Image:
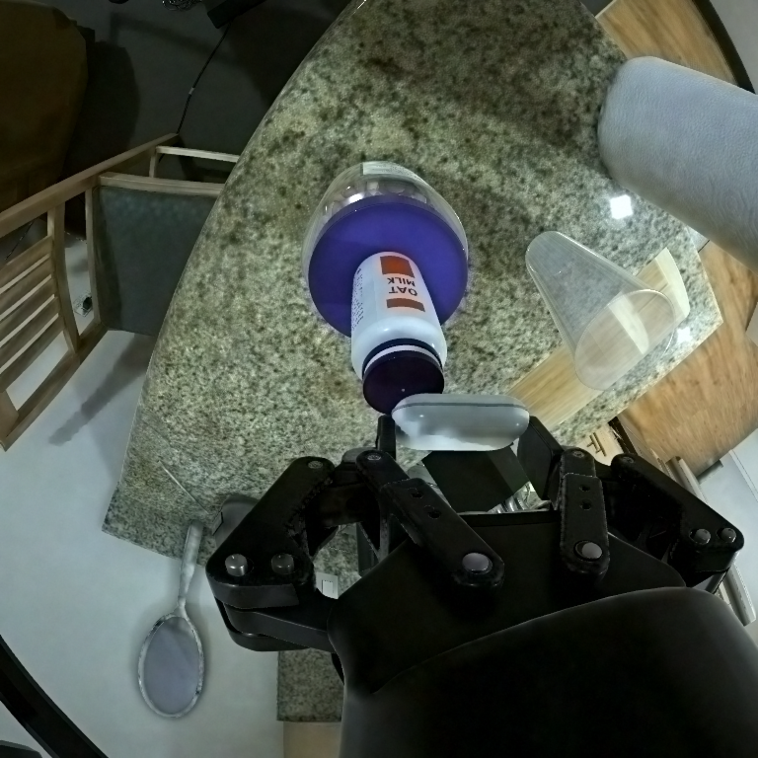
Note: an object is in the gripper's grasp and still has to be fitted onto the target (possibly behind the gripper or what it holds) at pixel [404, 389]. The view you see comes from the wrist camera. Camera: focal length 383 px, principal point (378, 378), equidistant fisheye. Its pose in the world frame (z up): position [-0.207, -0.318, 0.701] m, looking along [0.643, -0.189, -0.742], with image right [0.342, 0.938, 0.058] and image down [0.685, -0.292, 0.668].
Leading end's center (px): (458, 404)
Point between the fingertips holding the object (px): (456, 431)
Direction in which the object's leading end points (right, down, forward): [0.04, -0.93, 0.37]
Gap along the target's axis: 12 mm
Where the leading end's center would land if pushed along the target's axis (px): (452, 385)
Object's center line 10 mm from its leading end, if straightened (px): (462, 421)
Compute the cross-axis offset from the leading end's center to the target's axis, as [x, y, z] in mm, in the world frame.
[-7.3, -22.2, 0.0]
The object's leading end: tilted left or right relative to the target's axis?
Right
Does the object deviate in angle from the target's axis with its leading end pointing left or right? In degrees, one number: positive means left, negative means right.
-12
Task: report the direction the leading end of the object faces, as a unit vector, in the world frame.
[-0.38, 0.24, -0.89]
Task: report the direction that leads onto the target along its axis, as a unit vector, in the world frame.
[0.00, 0.00, -1.00]
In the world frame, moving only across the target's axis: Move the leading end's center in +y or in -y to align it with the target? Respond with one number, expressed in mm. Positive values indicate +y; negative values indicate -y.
-22
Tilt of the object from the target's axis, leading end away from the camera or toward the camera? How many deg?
25° toward
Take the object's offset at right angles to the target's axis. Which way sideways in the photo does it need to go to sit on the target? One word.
left
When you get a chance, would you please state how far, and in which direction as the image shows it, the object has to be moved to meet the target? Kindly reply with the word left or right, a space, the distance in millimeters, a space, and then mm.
left 23 mm
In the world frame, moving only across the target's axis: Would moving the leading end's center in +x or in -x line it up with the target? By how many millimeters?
7 mm -x
